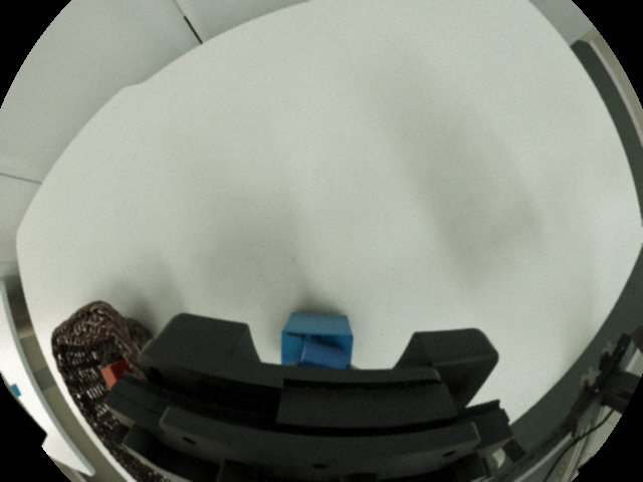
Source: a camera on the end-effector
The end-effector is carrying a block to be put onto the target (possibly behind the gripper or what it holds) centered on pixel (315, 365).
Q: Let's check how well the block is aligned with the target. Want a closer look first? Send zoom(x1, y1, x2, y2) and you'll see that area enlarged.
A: zoom(250, 290, 400, 440)
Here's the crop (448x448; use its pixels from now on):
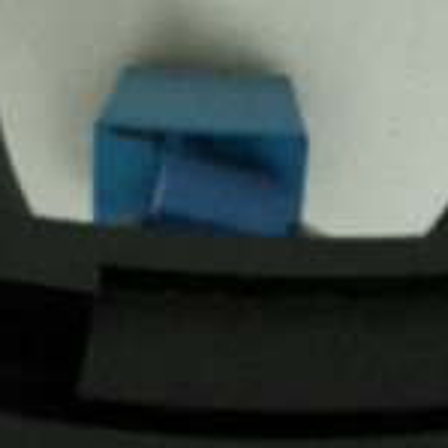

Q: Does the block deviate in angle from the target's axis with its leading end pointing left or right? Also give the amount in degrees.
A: 0°

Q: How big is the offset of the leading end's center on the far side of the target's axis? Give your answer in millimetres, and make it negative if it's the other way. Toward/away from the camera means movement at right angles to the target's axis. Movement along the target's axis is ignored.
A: -2.4

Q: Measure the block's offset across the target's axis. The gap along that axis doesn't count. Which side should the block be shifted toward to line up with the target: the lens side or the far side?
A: the far side

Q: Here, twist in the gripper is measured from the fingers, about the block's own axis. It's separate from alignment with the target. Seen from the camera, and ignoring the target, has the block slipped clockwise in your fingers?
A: Yes

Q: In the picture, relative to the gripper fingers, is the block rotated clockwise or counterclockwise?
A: It's rotated clockwise.

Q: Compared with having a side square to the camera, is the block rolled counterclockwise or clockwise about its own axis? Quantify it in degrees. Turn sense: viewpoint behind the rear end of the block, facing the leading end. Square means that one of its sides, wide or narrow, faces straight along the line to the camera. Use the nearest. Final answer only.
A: 13° clockwise

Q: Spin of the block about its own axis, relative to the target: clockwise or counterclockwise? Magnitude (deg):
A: 12° clockwise

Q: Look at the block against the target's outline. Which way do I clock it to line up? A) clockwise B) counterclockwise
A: B
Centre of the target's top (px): x=195, y=225
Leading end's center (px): x=213, y=218
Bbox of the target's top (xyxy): [91, 122, 310, 310]
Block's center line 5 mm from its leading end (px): x=213, y=228
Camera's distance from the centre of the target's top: 17.8 cm
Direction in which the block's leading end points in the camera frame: [0.02, 0.00, 1.00]
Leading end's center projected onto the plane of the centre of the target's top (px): x=213, y=217
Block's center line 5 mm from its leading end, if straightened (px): x=213, y=228
